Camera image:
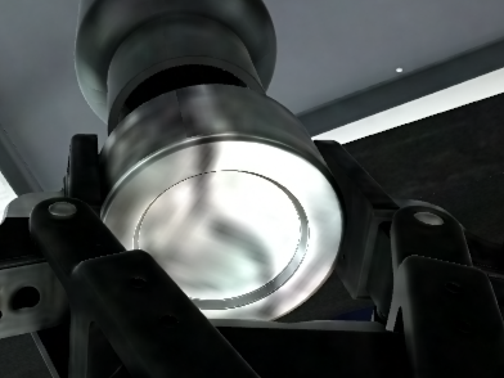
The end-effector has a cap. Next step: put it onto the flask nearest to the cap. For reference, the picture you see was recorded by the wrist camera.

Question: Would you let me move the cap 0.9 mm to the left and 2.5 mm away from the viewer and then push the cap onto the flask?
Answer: Not yet. Swing the cap's back end 2 degrees away from the viewer, pivoting on its leading end. Then make that move, and guide it straight on.
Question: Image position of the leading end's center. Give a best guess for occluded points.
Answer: [204, 183]
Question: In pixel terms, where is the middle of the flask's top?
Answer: [189, 129]
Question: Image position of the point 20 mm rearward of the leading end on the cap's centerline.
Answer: [218, 234]
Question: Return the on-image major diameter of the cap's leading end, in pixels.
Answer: 225 px
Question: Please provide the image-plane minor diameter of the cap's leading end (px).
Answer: 184 px
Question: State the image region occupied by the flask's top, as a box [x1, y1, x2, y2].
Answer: [107, 54, 272, 194]
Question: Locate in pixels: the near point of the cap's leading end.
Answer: [183, 85]
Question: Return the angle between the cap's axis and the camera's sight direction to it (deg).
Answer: 35 degrees
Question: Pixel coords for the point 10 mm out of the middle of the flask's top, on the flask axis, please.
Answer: [193, 148]
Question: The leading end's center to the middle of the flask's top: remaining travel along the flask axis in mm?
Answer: 29.8 mm
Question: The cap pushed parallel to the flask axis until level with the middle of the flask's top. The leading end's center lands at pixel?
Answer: [190, 121]
